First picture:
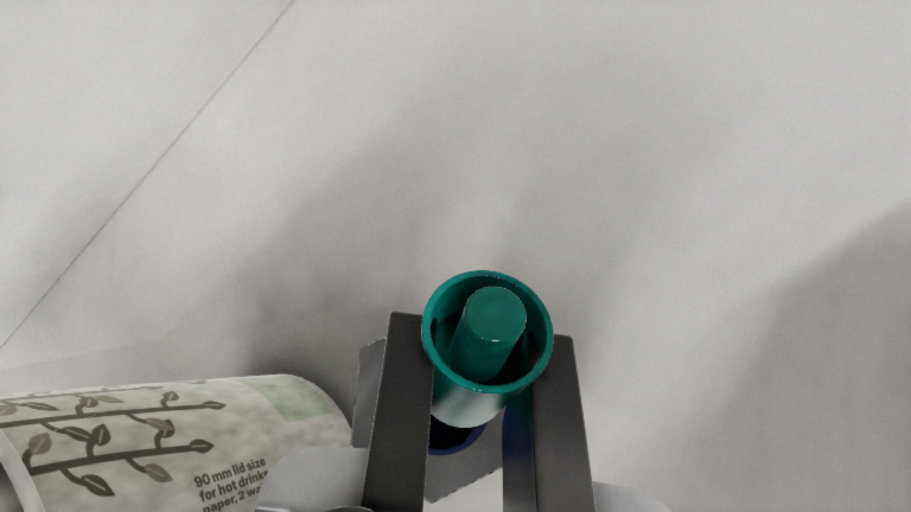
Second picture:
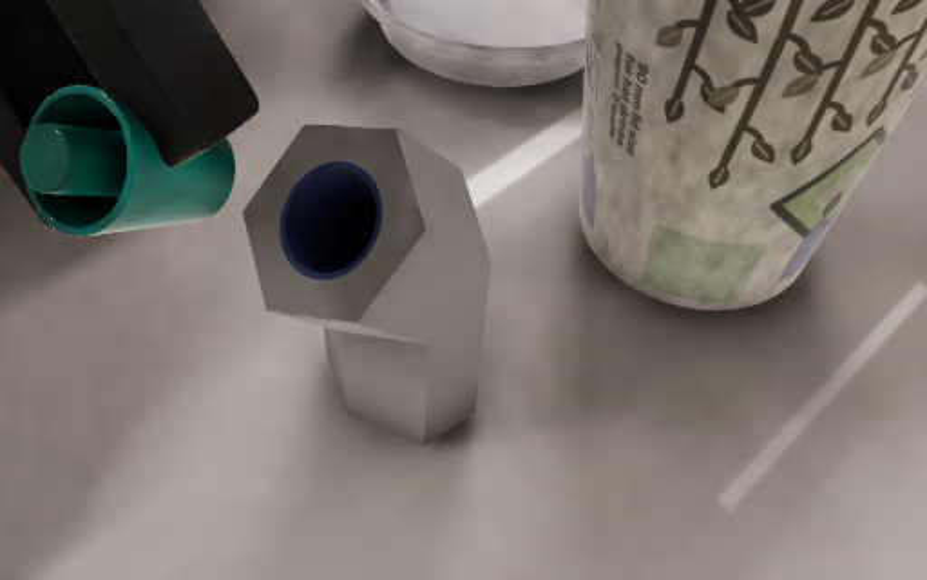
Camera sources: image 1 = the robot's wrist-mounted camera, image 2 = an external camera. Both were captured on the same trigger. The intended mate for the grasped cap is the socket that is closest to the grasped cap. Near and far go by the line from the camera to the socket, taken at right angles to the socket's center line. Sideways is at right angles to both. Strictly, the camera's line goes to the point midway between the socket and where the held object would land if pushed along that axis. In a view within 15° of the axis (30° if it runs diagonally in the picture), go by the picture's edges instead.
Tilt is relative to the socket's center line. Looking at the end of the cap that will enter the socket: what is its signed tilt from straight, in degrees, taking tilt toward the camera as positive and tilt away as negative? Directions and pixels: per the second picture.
-6°
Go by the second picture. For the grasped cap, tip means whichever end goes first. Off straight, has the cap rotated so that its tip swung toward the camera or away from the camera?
Away from the camera
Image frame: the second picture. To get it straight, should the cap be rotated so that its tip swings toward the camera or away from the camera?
Toward the camera
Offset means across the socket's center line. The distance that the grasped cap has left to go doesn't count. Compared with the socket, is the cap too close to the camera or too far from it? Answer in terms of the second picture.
Too far
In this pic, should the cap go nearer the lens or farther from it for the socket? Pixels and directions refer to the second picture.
Nearer
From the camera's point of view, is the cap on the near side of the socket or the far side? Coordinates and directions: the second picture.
The far side.
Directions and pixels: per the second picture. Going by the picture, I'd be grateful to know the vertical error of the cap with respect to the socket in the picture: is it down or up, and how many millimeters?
Down, 1.1 mm
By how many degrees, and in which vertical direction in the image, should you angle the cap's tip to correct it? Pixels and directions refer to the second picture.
12° down
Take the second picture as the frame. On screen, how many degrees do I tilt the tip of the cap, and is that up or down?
12°, down
